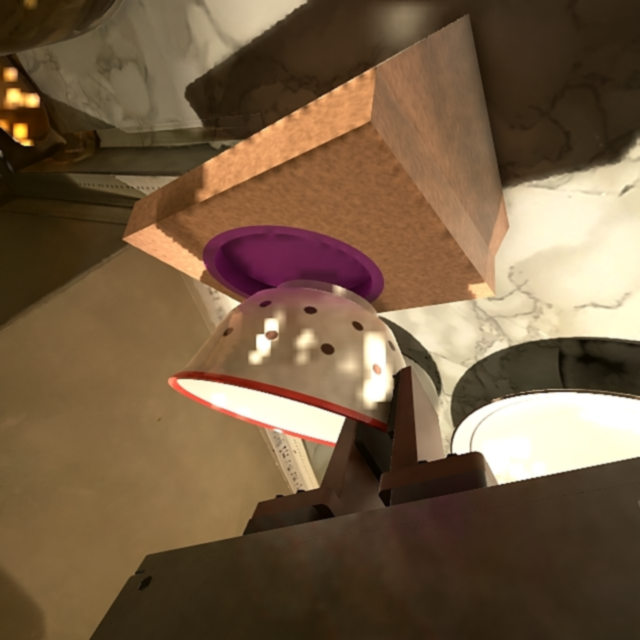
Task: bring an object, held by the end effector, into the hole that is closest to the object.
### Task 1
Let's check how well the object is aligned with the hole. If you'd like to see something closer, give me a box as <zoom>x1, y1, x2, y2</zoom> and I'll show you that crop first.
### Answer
<zoom>160, 160, 540, 540</zoom>
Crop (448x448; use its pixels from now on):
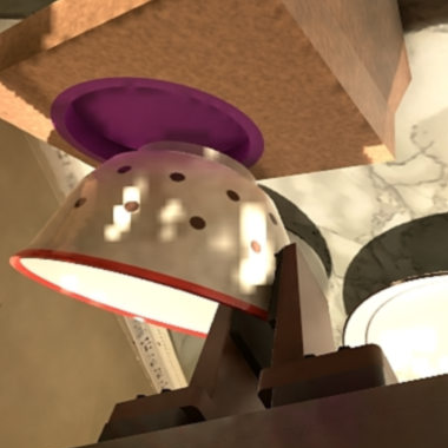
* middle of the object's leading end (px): (195, 173)
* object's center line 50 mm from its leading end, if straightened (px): (179, 288)
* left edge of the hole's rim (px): (65, 124)
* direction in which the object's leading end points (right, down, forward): [0.26, -0.89, 0.37]
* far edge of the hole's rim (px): (155, 174)
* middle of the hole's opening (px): (157, 139)
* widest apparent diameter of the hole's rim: 188 px
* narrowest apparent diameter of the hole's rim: 84 px
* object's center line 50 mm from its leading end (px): (163, 284)
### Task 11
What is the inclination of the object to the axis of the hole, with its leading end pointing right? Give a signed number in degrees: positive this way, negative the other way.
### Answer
7
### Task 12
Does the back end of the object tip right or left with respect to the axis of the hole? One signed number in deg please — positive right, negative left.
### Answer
-7
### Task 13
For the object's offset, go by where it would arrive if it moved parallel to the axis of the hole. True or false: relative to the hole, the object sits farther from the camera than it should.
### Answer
True
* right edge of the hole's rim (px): (248, 154)
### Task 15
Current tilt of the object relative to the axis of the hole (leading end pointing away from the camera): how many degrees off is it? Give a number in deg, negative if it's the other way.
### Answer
1
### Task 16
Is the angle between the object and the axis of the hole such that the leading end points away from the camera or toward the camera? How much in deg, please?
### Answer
away, 1 degree
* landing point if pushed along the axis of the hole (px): (197, 160)
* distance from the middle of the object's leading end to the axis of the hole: 23.2 mm
